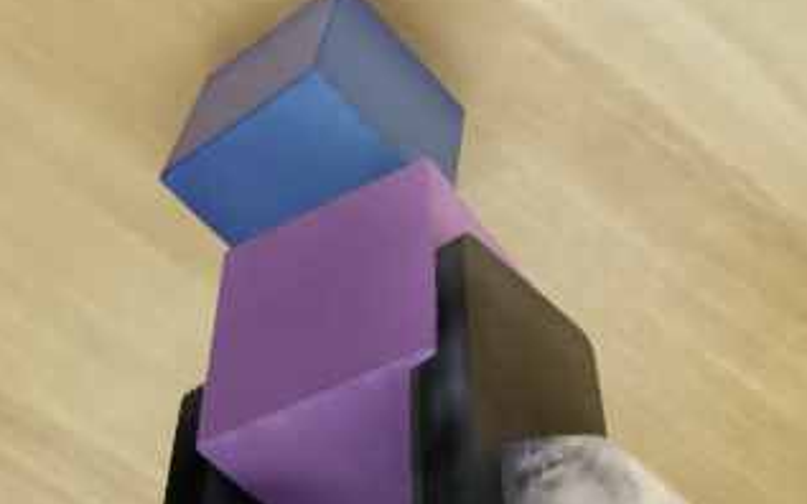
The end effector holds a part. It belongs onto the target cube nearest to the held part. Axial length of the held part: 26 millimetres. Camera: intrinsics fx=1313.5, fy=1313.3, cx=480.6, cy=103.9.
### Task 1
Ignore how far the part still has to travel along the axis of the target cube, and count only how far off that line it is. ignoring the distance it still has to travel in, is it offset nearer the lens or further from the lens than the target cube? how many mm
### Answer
nearer the lens, 3.8 mm
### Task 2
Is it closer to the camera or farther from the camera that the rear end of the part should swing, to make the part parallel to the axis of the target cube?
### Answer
Closer
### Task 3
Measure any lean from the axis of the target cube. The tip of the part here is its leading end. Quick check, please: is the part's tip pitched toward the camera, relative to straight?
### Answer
Yes
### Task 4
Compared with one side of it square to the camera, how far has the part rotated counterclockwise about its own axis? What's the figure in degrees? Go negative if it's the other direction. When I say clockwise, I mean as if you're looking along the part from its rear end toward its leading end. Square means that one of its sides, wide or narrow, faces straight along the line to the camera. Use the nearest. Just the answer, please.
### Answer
32.7
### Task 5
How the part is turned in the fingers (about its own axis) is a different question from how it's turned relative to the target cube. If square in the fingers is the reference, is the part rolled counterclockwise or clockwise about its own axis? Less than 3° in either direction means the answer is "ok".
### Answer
Clockwise
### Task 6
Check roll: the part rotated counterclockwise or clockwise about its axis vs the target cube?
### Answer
Clockwise
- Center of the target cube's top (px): (305, 199)
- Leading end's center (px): (388, 275)
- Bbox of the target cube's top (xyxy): [153, 67, 456, 317]
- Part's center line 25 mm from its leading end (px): (386, 469)
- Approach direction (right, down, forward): [0.05, -0.50, 0.86]
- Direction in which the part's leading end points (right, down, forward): [-0.05, -0.63, 0.78]
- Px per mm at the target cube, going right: 8.4
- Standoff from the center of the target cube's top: 15.6 mm
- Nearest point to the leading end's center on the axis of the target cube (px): (282, 280)
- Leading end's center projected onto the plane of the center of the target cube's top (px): (403, 194)
